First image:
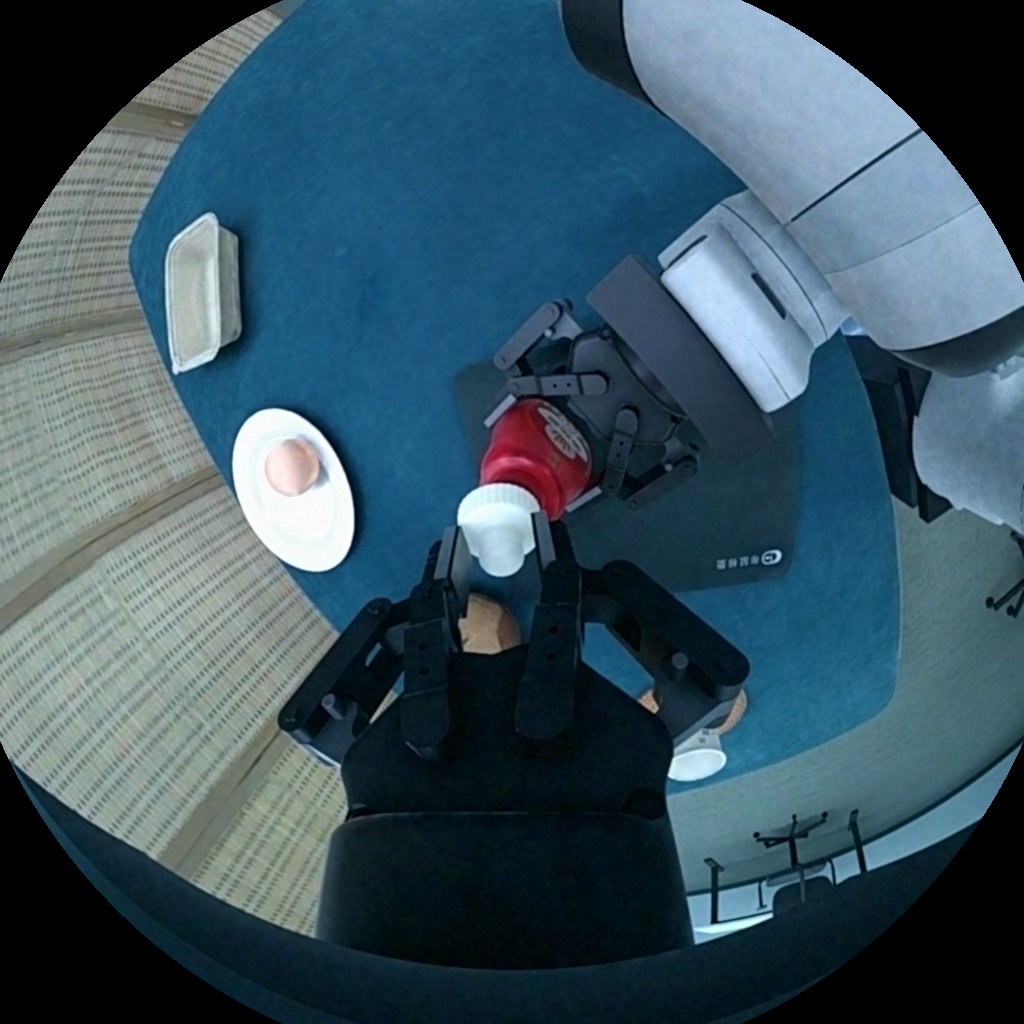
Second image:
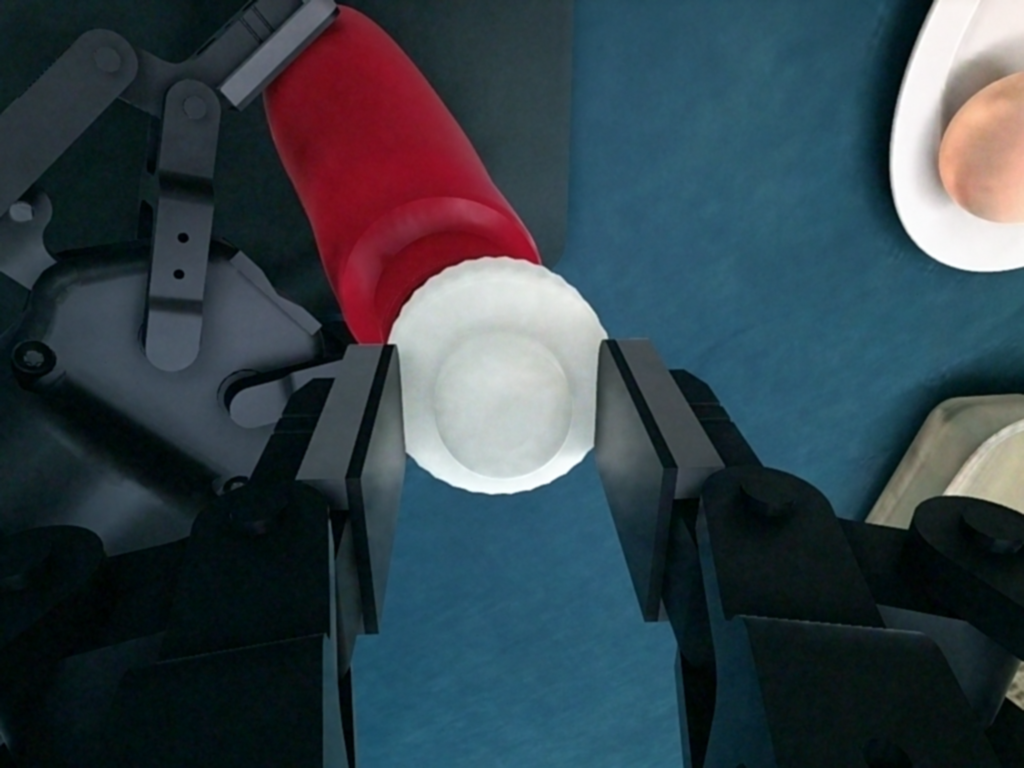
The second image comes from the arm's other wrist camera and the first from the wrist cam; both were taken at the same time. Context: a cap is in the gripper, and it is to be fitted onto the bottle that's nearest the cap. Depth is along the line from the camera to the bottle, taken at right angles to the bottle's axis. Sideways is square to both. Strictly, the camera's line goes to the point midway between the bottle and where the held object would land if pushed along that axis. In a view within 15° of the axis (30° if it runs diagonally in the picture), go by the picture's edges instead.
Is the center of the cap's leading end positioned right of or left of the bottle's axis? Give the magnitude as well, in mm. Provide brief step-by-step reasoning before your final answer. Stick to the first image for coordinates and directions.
Leading end at x=499, y=515, bottle at x=512, y=504
Gap along the axis ≈ 13.0 mm
Pushed straight on, it lands at x=505, y=504
Its miss has a component of 5.6 px left
Scale that way ≈ 1.99 px/mm
Offset = 5.6 / 1.99 = 2.8 mm
Answer: Left, 2.8 mm
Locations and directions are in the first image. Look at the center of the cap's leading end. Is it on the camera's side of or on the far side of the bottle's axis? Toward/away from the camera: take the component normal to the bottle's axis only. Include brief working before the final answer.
The first image: leading end at x=499, y=515, bottle at x=512, y=504
The second image: leading end at x=496, y=367, bottle at x=461, y=329
Let g be the gap along the axis, d the offset away from the first image's camera, and s the offset to the right in the first image
s ≈ -2.8 mm
In the first image it looks 7.5 mm out along the axis: 0.45 g + 0.89 d + 0.01 s = 7.5
In the second image it looks 8.5 mm out along the axis: 0.56 g - 0.44 d - 0.71 s = 8.5
Solving: g = 13.1 mm, d = 1.8 mm
Answer: Far side
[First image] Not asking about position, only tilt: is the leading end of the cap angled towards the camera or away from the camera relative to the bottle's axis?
Towards
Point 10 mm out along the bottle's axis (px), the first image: x=507, y=512
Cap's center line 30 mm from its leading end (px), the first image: x=501, y=563
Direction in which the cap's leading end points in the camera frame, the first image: [-0.06, -0.68, 0.73]
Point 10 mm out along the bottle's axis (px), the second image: x=474, y=358
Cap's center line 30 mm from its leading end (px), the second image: x=505, y=420
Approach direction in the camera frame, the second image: [-0.28, -0.57, 0.77]
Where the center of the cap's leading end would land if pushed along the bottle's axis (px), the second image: x=478, y=329
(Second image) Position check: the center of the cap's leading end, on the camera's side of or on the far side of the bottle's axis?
Far side
